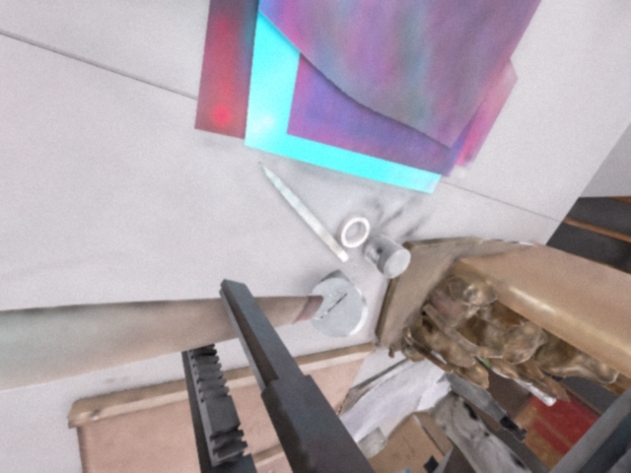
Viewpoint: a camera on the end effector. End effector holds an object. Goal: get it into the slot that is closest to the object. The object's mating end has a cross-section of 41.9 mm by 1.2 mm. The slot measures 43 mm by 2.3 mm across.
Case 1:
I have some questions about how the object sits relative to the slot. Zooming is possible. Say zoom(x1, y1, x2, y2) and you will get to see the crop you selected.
zoom(250, 240, 390, 380)
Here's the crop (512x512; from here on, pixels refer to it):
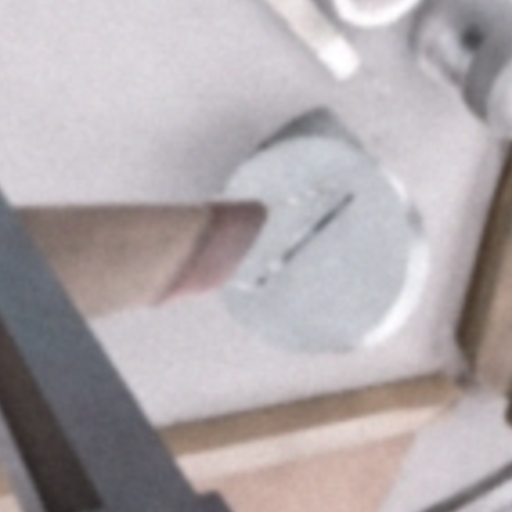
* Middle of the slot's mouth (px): (304,240)
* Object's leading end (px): (298,236)
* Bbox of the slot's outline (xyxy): [257, 195, 352, 284]
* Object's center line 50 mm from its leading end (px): (229,245)
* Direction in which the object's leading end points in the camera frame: [0.42, 0.22, 0.88]
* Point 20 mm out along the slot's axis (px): (287,234)
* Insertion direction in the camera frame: [0.35, 0.36, 0.87]
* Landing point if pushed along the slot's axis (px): (315,241)

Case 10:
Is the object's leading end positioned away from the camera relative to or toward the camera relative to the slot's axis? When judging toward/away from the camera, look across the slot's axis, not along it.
Toward

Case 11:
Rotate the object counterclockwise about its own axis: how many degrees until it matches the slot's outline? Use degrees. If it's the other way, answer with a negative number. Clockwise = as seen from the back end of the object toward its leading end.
-8

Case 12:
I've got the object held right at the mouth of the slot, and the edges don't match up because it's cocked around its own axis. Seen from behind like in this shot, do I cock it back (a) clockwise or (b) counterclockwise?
a

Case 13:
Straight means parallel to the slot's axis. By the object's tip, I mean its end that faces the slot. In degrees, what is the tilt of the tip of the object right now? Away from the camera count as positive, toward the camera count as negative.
-2°

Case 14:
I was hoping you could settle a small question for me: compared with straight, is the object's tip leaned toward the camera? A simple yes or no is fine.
Yes
